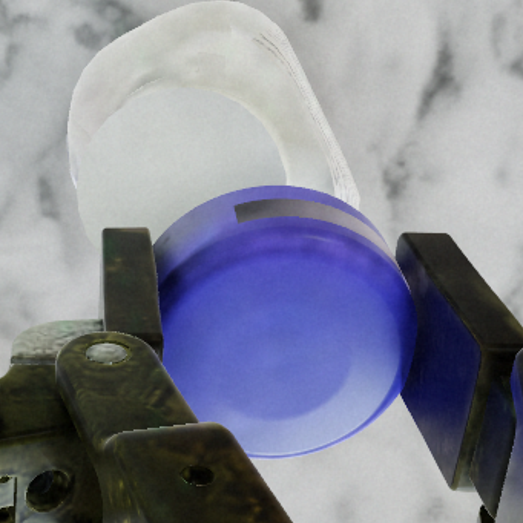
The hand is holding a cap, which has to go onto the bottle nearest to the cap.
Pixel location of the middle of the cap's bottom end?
(262, 298)
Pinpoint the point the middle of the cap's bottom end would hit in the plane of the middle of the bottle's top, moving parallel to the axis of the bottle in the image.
(268, 276)
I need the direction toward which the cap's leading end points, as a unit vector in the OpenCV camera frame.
[0.05, -0.53, 0.85]
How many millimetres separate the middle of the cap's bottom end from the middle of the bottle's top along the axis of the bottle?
Unclear from nearly end-on: probably 6 to 27 mm. A look from the side would settle it.
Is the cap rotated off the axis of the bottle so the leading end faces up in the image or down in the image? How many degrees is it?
19° up
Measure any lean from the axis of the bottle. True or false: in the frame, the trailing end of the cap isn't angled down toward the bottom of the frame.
False
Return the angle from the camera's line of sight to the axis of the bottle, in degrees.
9
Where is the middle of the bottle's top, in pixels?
(179, 193)
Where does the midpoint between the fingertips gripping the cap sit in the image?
(264, 284)
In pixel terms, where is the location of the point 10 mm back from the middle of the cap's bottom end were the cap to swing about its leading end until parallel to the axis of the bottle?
(258, 311)
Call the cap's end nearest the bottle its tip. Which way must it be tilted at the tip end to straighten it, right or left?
right
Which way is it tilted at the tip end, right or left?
left
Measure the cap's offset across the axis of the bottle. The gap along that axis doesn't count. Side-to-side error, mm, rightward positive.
15.7 mm
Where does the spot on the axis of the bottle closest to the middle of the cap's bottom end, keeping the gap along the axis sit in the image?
(163, 205)
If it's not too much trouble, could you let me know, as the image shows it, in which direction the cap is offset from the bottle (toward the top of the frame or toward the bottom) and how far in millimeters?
Toward the bottom of the frame, 14.0 mm
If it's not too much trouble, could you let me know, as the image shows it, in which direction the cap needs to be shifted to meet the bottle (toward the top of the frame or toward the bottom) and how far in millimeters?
Toward the top of the frame, 14.0 mm
